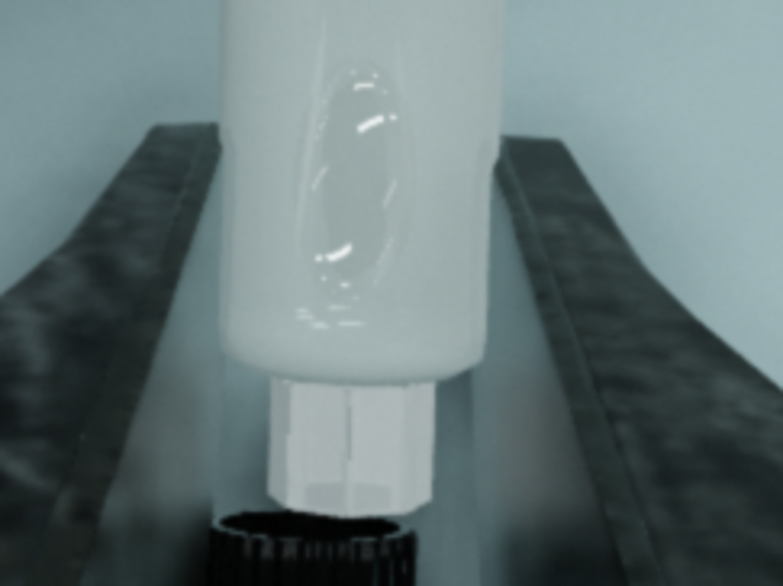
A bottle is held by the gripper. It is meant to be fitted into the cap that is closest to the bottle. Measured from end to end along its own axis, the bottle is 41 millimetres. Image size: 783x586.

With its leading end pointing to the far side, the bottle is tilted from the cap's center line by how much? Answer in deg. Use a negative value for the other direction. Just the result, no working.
6
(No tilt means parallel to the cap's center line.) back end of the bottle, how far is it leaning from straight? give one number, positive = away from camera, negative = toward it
-6°
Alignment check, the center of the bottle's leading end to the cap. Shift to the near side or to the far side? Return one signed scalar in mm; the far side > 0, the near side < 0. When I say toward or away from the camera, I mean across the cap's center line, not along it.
0.0
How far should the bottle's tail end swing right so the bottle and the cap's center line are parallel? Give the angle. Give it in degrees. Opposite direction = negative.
1
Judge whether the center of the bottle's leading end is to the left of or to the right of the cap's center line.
right
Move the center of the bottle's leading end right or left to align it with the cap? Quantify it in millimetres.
left, 2.9 mm
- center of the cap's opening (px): [309, 524]
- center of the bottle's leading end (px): [349, 496]
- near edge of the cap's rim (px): [308, 539]
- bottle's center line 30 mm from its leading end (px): [361, 97]
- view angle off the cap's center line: 81 degrees
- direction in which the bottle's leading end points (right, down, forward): [-0.03, 0.99, 0.11]
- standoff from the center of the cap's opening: 2.2 mm
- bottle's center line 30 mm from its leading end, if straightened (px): [366, 99]
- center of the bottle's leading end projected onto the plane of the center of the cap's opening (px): [348, 526]
